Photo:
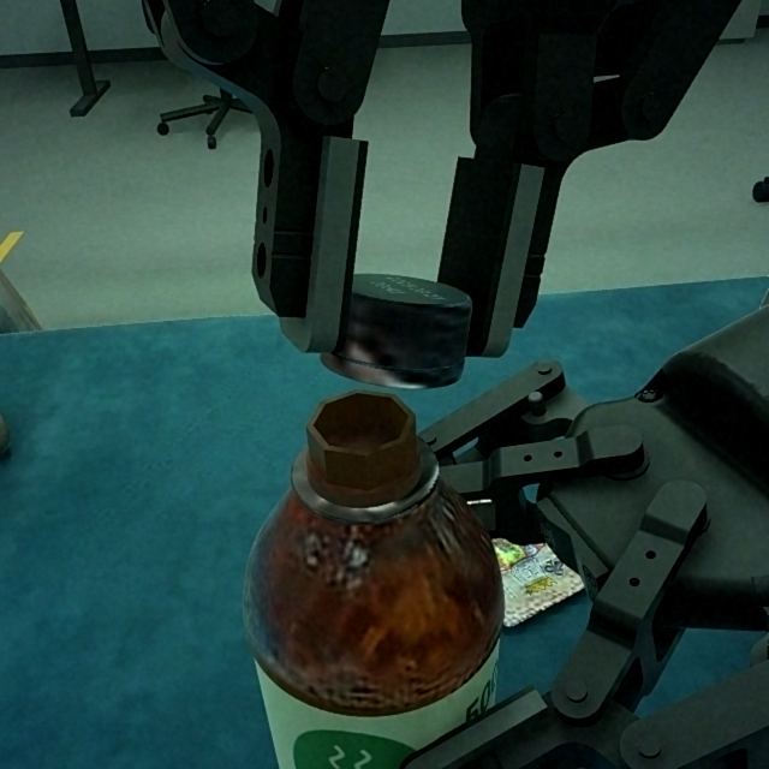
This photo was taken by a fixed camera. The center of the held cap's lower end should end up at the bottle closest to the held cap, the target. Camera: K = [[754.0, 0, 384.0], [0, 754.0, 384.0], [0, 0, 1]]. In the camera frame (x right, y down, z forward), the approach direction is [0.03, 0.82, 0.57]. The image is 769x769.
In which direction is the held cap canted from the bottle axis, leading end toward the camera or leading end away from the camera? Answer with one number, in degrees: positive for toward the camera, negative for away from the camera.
16
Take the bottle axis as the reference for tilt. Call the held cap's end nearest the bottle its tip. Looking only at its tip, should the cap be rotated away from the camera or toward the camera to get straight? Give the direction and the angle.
Away from the camera, 16°
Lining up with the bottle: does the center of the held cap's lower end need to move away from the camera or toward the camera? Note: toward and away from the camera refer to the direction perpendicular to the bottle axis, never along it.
away
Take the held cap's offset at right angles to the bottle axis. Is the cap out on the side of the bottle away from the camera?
No
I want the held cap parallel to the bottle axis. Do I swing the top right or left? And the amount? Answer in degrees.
left, 9°
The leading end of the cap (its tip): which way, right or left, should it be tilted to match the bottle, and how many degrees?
Right, 9°
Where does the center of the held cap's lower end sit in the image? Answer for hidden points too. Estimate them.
[391, 365]
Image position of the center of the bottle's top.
[360, 419]
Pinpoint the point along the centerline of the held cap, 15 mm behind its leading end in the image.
[400, 290]
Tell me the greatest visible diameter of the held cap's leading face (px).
144 px
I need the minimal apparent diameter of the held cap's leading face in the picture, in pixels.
42 px
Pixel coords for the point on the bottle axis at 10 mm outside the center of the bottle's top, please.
[358, 381]
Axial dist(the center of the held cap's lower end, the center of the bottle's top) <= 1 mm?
no
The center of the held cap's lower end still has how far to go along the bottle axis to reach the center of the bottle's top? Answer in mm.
14.9 mm
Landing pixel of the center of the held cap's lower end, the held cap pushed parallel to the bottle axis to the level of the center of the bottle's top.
[392, 424]
